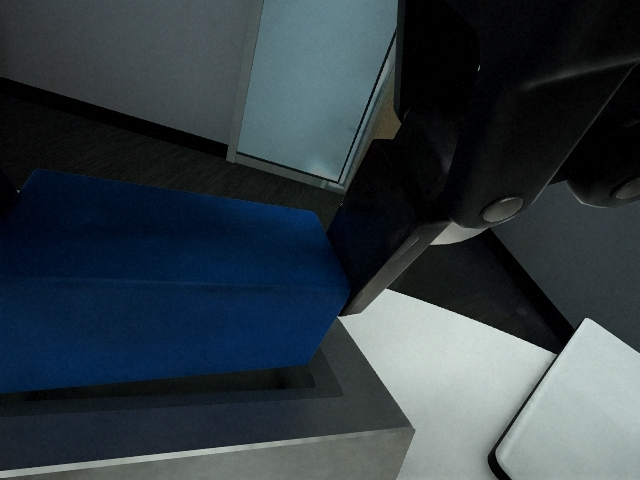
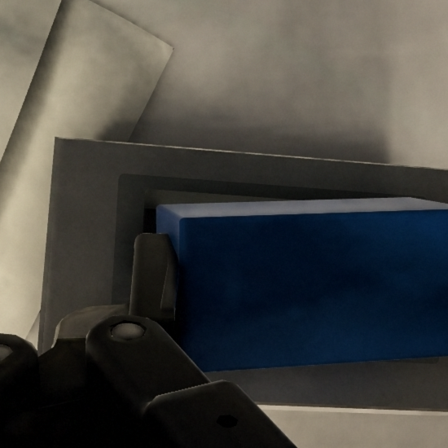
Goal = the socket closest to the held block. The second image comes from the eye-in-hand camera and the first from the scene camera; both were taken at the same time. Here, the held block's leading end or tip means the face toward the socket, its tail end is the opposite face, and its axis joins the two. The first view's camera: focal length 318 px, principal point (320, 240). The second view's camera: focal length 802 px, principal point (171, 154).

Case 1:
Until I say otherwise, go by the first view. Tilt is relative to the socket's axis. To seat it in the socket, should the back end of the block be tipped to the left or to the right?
left
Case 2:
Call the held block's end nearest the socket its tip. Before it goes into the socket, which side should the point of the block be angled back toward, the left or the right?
It should be angled back toward the right.
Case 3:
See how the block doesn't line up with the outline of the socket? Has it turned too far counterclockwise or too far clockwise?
counterclockwise
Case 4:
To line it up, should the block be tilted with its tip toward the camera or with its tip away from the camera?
Tilt it 21° with its tip toward the camera.
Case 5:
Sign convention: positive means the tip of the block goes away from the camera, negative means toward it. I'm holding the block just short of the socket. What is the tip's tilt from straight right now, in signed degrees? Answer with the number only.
21
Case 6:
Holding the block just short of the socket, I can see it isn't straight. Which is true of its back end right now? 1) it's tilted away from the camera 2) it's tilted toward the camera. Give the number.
2
